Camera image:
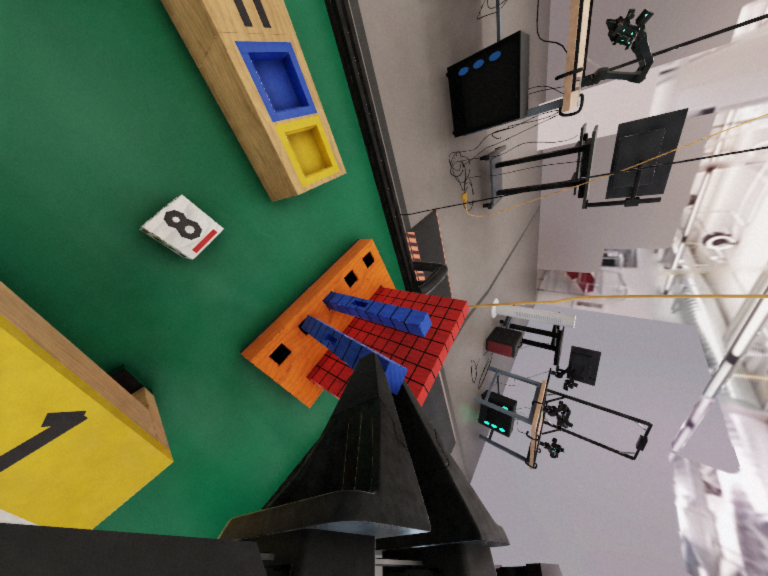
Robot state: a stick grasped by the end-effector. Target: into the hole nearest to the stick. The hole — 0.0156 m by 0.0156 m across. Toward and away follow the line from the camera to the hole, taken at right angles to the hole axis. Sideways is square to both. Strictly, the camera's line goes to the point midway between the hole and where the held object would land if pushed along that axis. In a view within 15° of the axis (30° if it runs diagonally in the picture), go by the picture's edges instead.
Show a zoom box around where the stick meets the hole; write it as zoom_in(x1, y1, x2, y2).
zoom_in(260, 280, 360, 380)
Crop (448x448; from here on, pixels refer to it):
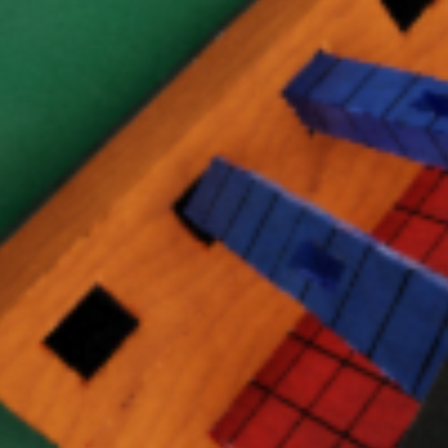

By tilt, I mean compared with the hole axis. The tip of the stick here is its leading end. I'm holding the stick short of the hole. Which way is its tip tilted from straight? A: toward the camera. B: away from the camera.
B

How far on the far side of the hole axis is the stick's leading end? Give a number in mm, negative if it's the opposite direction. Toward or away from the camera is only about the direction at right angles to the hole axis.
-1.7

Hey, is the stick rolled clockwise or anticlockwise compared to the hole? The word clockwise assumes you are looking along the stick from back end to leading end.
Anticlockwise

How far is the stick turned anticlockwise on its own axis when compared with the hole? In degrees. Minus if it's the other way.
+22

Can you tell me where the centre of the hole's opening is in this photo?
[216, 203]

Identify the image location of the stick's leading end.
[226, 195]

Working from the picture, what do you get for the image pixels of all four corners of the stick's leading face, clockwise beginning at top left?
[213, 154], [268, 178], [239, 235], [182, 213]

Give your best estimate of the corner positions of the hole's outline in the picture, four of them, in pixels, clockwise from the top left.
[221, 153], [260, 199], [210, 253], [168, 208]

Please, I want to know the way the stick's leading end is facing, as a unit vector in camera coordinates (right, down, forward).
[-0.56, -0.07, 0.83]

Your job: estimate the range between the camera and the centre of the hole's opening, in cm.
25.2 cm

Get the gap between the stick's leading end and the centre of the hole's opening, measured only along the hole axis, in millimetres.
4.7 mm

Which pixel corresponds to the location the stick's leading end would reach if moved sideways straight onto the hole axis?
[227, 208]

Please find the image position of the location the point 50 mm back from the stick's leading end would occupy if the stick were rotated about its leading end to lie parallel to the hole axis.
[371, 253]

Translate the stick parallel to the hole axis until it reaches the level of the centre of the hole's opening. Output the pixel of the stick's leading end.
[215, 191]
